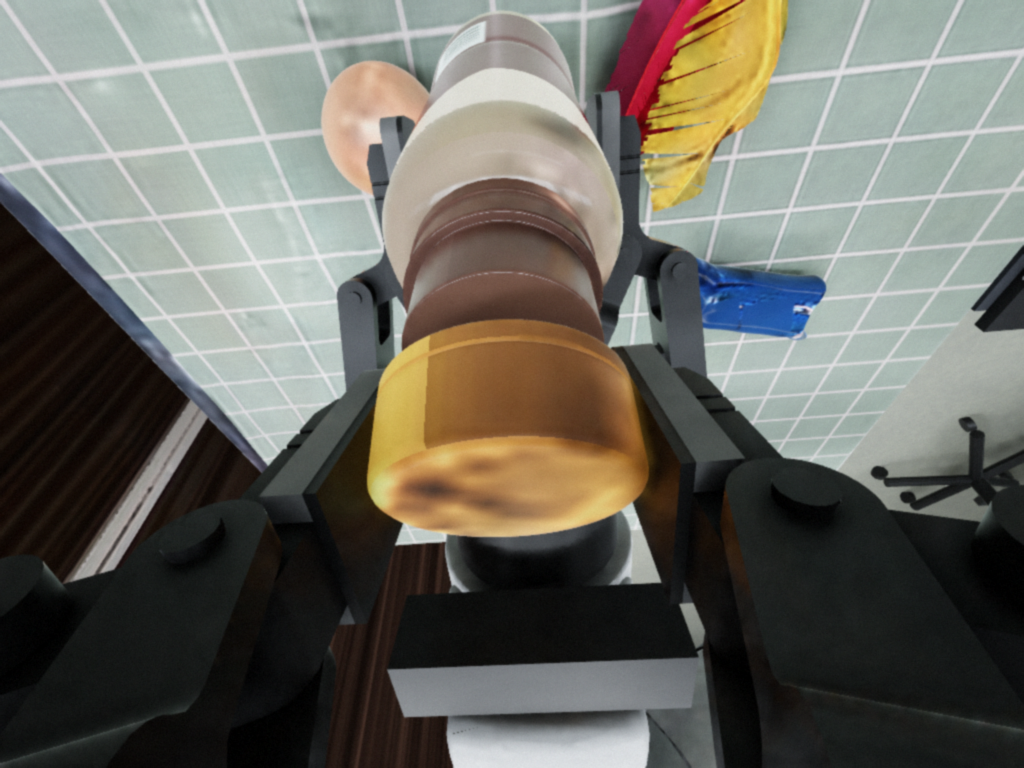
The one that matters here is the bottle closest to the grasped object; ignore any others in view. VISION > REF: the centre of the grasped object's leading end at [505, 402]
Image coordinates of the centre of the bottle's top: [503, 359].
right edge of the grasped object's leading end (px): [626, 398]
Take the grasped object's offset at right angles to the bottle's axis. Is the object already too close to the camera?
No
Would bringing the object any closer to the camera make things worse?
No
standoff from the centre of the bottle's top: 8 mm
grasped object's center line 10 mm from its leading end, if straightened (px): [506, 454]
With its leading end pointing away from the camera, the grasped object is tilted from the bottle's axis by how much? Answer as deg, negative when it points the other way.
-9
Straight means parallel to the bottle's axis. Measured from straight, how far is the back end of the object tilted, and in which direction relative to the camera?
9°, away from the camera
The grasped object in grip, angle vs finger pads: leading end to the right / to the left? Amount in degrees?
0°
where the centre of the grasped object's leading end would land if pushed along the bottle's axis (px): [504, 368]
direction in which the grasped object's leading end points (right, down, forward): [-0.05, -0.82, 0.56]
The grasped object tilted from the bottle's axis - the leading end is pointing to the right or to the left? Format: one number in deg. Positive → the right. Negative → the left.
-1
